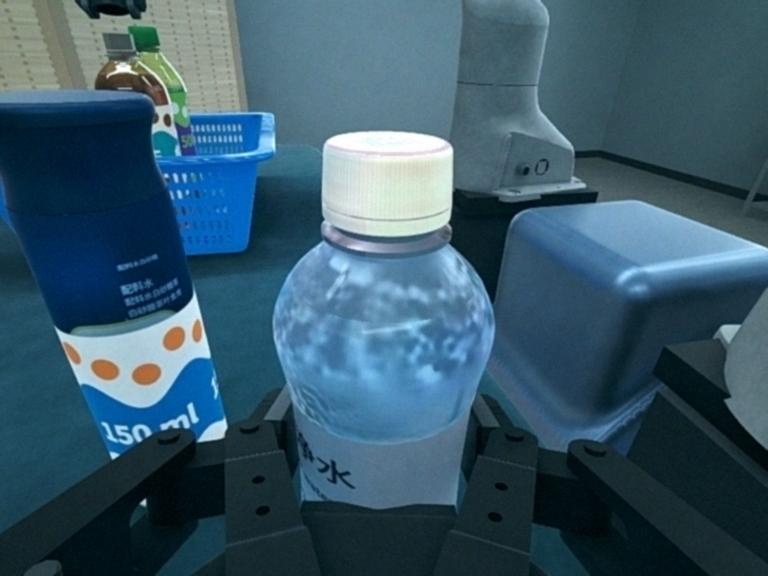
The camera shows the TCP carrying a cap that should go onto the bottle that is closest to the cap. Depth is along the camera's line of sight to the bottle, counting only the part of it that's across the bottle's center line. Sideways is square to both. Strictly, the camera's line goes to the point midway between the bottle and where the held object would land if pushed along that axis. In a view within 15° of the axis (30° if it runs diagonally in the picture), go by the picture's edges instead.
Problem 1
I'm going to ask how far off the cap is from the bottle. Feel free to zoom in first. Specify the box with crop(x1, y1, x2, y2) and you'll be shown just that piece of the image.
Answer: crop(80, 0, 180, 100)
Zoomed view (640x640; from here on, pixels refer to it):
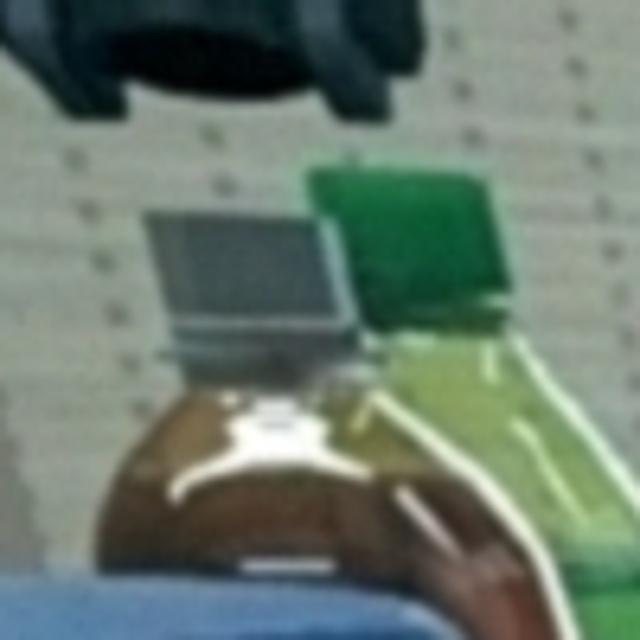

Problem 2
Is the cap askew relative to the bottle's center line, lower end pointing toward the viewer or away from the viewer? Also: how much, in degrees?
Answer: Toward, 15°

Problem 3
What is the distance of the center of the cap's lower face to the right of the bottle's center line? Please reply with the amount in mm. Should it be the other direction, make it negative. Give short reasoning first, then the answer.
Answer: Lower end at [205, 63], bottle at [238, 216]
Gap along the axis ≈ 18.8 mm
Pushed straight on, it lands at [243, 217]
Its miss has a component of 5.0 px to the right
Scale that way ≈ 7.9 px/mm
Offset = 5.0 / 7.9 = 0.6 mm
So: 0.6

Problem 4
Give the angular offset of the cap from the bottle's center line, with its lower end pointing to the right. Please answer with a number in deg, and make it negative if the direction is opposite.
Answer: -2

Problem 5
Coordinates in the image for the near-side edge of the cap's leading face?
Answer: [196, 22]

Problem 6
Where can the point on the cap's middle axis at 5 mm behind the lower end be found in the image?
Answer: [197, 24]

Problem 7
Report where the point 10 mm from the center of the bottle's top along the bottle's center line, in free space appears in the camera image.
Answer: [218, 134]

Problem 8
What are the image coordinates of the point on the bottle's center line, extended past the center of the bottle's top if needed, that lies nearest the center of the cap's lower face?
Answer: [199, 60]
